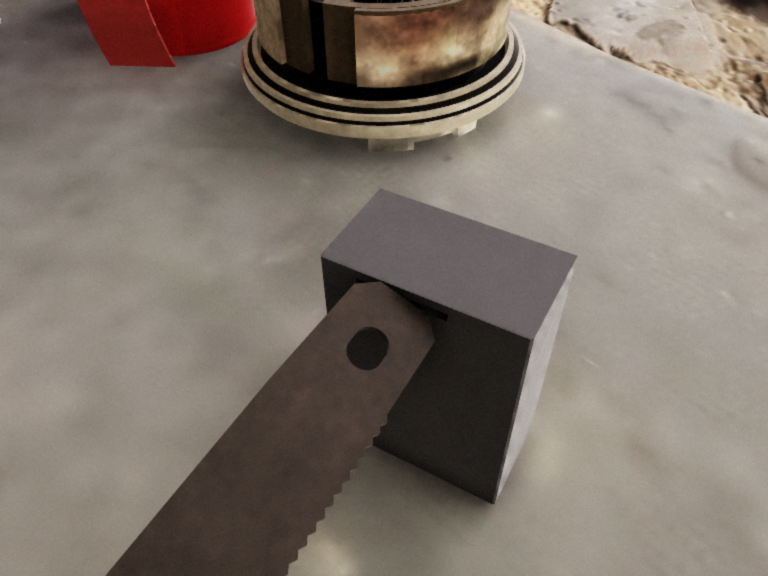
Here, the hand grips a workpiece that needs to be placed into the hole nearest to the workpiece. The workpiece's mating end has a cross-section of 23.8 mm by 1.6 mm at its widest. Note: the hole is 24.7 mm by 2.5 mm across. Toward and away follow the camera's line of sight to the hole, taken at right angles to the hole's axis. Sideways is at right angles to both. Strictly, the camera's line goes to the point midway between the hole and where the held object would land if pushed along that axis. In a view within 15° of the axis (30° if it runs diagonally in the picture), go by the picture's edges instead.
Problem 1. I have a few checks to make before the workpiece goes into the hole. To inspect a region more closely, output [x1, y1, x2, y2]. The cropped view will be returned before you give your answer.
[210, 240, 540, 570]
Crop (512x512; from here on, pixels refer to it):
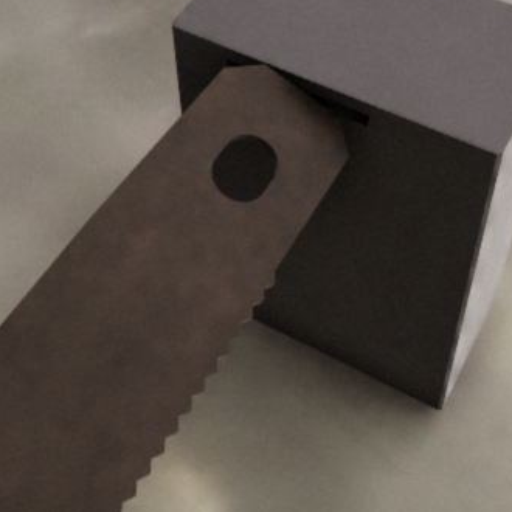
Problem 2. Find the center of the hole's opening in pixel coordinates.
(295, 92)
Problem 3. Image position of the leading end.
(300, 93)
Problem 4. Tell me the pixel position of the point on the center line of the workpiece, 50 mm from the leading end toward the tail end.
(108, 352)
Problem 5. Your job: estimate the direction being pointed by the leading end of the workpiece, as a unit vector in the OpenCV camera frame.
[0.49, -0.63, 0.60]
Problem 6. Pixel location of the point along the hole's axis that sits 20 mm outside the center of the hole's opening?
(229, 182)
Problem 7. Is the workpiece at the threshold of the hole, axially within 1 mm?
Yes
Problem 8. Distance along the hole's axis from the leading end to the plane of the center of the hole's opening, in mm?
0 mm
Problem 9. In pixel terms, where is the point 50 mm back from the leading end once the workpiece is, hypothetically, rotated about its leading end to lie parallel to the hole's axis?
(110, 352)
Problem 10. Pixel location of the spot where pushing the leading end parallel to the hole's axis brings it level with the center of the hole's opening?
(301, 92)
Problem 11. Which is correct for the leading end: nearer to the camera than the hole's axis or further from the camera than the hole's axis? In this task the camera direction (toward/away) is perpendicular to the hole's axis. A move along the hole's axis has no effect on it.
Nearer
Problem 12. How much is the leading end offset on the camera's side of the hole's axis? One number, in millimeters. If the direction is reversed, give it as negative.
1
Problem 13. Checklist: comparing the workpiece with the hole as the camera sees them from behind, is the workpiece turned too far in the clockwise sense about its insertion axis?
Yes
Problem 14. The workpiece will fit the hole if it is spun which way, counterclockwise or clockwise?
counterclockwise
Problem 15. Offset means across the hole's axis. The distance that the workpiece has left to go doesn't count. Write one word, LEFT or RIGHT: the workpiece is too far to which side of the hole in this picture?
RIGHT
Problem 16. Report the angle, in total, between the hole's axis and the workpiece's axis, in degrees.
0°
